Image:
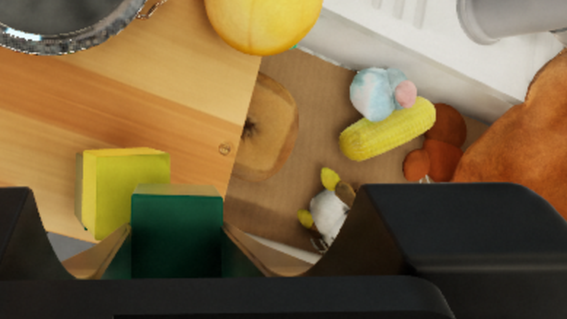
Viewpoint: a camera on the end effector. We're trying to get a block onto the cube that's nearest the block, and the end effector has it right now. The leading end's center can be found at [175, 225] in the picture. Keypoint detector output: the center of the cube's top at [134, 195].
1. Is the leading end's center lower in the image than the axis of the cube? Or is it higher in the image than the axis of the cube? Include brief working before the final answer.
Leading end at [175, 225], cube at [134, 195]
Gap along the axis ≈ 8.8 mm
Pushed straight on, it lands at [167, 219]
Its miss has a component of 26.9 px toward the bottom of the picture
Scale that way ≈ 2.77 px/mm
Offset = 26.9 / 2.77 = 9.7 mm
Final answer: Lower
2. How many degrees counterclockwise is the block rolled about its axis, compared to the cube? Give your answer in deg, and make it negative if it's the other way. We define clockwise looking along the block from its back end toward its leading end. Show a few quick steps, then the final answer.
Across its leading end, its midline runs from [135, 224] to [214, 226]
Matched to the cube, that would run from [135, 225] to [214, 224]
So it's rolled about 2° clockwise
Final answer: -2
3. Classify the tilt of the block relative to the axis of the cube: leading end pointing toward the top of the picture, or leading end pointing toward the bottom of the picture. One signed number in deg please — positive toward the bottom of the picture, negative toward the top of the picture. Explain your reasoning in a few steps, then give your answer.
Leading end at [175, 225]
20 mm back along its center line: [175, 238]
If it were straight, that would be at [196, 240]
The difference has a component of 3.3 px toward the top of the picture
At about 3.28 px/mm, that's 3.3 / 3.28 = 1.0 mm
Its back end leans asin(1.0 / 20) = 3° that way, so its leading end points toward the bottom of the picture
Final answer: 3
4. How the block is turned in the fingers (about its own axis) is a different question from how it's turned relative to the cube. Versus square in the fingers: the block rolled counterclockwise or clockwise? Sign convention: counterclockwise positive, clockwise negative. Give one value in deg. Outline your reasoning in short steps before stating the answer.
Across its leading end, its midline runs from [135, 224] to [214, 226]
Square in the fingers, that would run from [135, 225] to [214, 224]
So it's rolled about 2° clockwise
Final answer: -2
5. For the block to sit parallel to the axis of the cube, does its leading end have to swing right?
No
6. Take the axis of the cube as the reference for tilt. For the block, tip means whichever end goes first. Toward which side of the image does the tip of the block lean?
Right
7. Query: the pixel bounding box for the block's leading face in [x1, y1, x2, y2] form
[134, 182, 214, 269]
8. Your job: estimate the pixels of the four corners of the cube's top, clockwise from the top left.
[96, 156], [170, 152], [171, 233], [94, 241]
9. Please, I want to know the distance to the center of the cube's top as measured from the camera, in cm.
19.1 cm
